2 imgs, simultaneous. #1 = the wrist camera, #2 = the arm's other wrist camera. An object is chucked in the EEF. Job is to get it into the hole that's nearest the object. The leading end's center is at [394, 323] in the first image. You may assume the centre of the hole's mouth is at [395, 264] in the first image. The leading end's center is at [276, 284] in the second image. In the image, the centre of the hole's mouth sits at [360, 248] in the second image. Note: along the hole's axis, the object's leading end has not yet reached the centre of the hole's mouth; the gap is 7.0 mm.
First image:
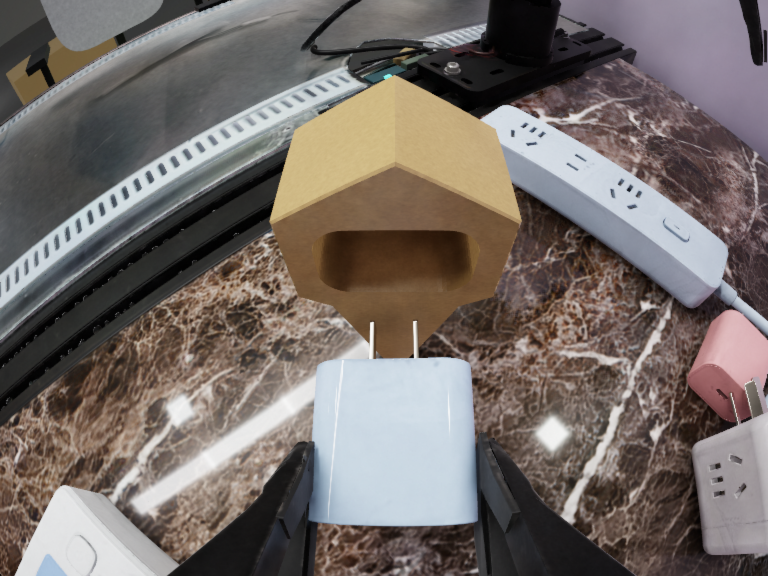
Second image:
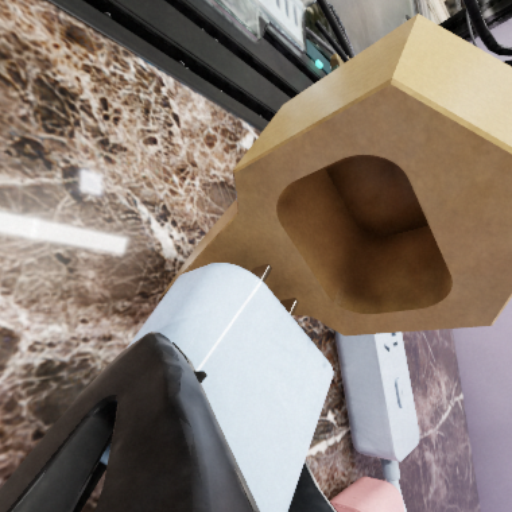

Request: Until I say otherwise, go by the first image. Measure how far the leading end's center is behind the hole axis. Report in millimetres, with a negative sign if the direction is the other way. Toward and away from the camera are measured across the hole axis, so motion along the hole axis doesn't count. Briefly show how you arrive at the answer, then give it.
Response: The first image: leading end at [394, 323], hole at [395, 264]
The second image: leading end at [276, 284], hole at [360, 248]
Let g be the gap along the axis, d the offset away from the first image's camera, and s the offset to the right in the first image
s ≈ -0.4 mm
In the first image it looks 17.6 mm out along the axis: 0.82 g + 0.58 d = 17.6
In the second image it looks -17.1 mm across the axis (right is positive): -0.82 d + 0.57 s = -17.1
Solving: g = 6.9 mm, d = 20.6 mm
Final answer: 20.6
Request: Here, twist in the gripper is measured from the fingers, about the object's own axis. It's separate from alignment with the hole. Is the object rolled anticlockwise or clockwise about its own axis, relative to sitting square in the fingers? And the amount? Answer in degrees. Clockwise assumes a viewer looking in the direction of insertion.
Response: 4° anticlockwise
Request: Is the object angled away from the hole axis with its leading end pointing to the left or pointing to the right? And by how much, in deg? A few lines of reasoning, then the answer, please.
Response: Leading end at [394, 323]
50 mm back along its center line: [393, 494]
If it were straight, that would be at [392, 494]
The difference has a component of 0.9 px to the right
At about 3.84 px/mm, that's 0.9 / 3.84 = 0.2 mm
Its tail end leans asin(0.2 / 50) = 0° that way
Final answer: 0°
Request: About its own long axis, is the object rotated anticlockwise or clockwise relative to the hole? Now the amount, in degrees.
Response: 3° anticlockwise
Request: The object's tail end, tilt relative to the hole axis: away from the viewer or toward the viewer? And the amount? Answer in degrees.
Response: 2° away
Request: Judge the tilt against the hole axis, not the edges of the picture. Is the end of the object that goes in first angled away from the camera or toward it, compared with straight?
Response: toward
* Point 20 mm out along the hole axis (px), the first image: [395, 332]
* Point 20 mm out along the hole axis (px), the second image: [340, 311]
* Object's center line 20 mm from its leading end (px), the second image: [245, 343]
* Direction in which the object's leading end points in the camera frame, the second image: [0.48, -0.72, 0.50]
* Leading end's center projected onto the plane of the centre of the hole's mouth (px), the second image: [284, 266]
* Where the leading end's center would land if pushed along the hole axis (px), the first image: [394, 302]
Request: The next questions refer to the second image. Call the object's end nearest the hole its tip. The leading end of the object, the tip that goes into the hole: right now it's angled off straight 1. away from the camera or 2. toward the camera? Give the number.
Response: 2
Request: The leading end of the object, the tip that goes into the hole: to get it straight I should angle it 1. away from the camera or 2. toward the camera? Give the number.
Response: 1
